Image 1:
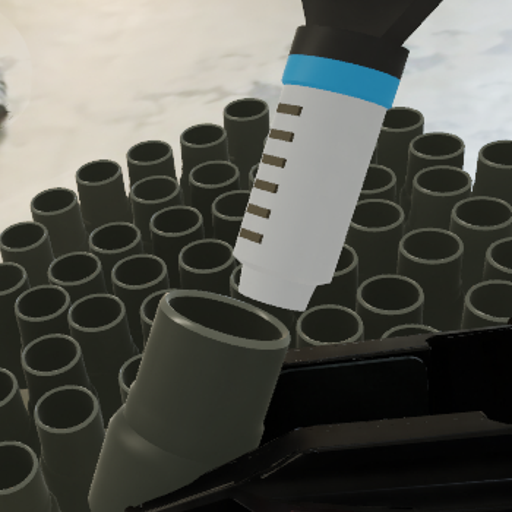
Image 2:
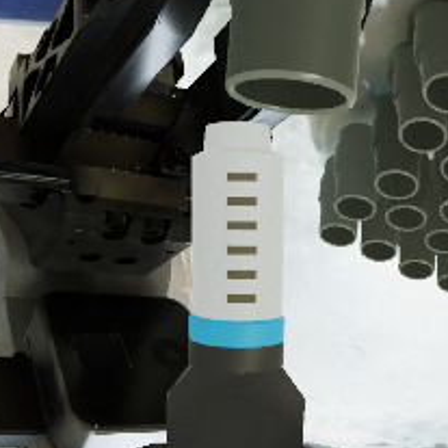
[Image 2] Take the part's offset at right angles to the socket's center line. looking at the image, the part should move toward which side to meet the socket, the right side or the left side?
the right side
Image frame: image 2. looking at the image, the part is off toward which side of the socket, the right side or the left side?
the left side
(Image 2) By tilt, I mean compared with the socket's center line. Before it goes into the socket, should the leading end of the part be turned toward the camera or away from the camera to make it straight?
away
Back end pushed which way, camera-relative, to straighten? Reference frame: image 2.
Toward the camera.
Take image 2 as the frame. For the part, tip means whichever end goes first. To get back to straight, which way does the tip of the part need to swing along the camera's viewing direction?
Away from the camera
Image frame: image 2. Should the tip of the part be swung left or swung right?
It should be swung right.
